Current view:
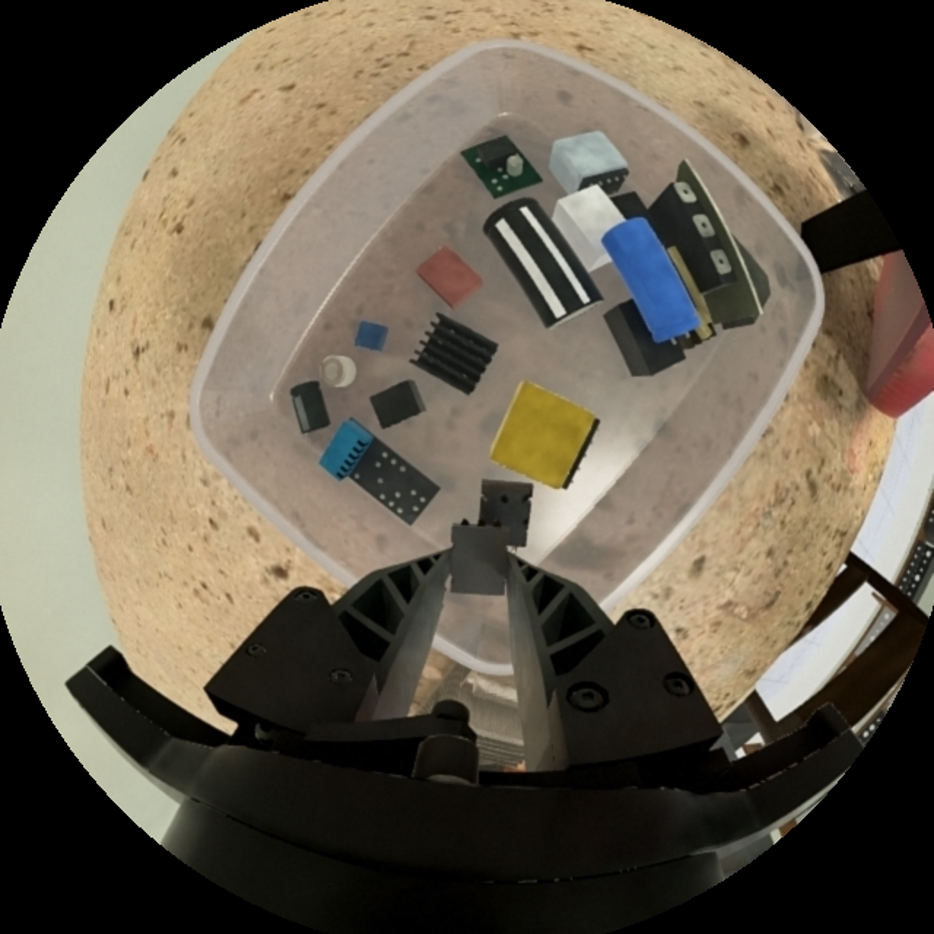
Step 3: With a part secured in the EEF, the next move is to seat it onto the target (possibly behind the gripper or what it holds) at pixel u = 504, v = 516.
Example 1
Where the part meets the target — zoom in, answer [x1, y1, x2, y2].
[410, 440, 580, 610]
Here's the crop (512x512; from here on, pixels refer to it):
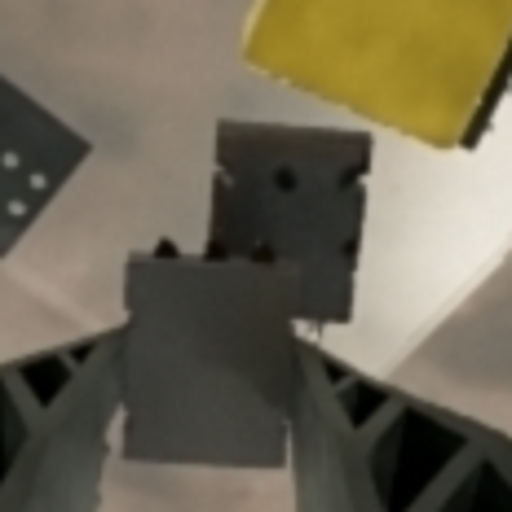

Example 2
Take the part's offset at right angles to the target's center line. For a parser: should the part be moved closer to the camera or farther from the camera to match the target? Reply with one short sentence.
It should be moved closer to the camera.

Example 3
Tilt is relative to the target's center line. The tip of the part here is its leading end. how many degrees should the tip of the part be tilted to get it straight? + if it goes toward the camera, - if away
+6°

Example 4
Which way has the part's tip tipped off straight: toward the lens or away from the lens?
Away from the lens, by 6°.

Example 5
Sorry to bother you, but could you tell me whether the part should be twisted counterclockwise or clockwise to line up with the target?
Clockwise
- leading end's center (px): (210, 355)
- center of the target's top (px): (285, 231)
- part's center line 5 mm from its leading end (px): (208, 371)
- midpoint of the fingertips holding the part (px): (210, 348)
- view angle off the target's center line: 22°
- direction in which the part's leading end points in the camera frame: [0.08, -0.13, 0.99]
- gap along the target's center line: 13.1 mm
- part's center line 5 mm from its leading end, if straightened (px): (207, 376)
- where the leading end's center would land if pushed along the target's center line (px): (216, 307)
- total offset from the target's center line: 14.0 mm
